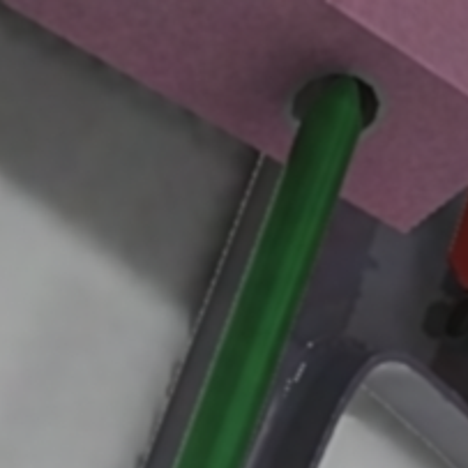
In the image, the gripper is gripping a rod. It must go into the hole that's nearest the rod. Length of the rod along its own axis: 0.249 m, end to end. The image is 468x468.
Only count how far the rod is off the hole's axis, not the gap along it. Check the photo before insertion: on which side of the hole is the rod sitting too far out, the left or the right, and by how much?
The right, 1.5 mm

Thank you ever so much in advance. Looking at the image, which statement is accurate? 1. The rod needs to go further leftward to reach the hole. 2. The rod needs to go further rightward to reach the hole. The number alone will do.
1

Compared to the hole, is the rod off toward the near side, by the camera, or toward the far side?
Toward the near side, 8.4 mm.

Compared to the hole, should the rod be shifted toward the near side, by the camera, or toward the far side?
Toward the far side, 8.4 mm.

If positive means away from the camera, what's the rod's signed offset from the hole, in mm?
-8.4 mm

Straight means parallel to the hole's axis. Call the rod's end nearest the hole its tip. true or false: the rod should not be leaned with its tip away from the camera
true

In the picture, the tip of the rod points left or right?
right

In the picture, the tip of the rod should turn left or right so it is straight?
left
